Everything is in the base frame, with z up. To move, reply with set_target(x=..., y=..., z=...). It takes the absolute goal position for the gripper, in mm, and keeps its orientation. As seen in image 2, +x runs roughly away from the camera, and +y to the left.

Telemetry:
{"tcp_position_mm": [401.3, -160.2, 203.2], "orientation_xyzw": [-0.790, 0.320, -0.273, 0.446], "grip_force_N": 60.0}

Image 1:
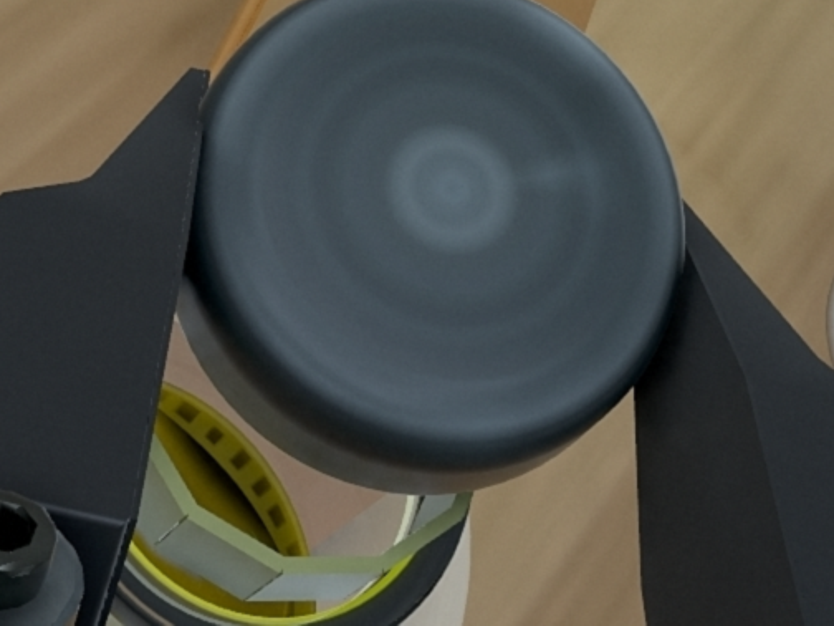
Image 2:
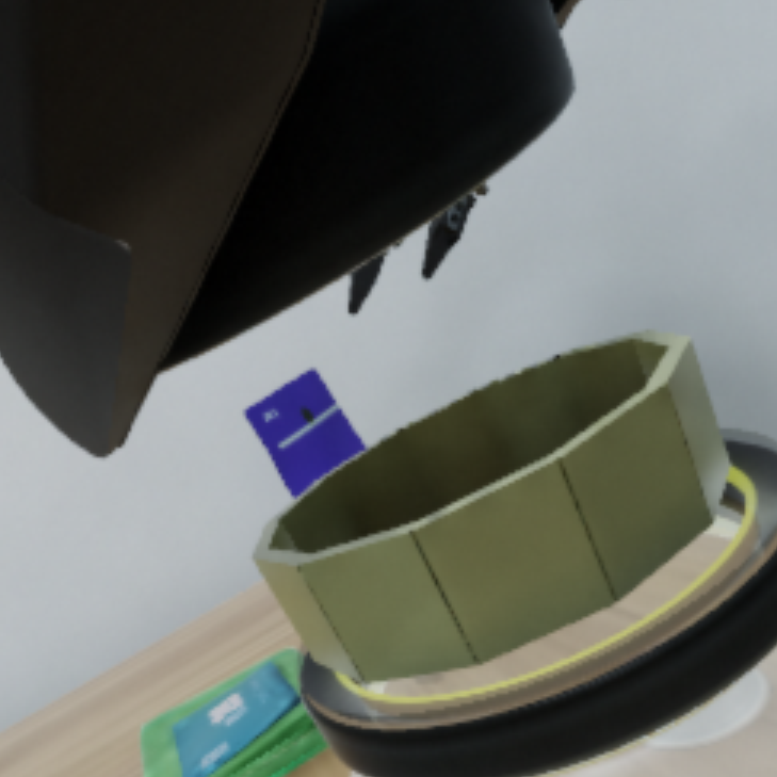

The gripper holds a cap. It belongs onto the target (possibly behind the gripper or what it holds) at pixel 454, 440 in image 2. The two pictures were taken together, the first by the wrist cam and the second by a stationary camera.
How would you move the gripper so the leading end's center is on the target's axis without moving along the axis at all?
set_target(x=396.5, y=-163.4, z=203.2)

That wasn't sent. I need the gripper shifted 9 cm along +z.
set_target(x=401.3, y=-160.2, z=293.2)
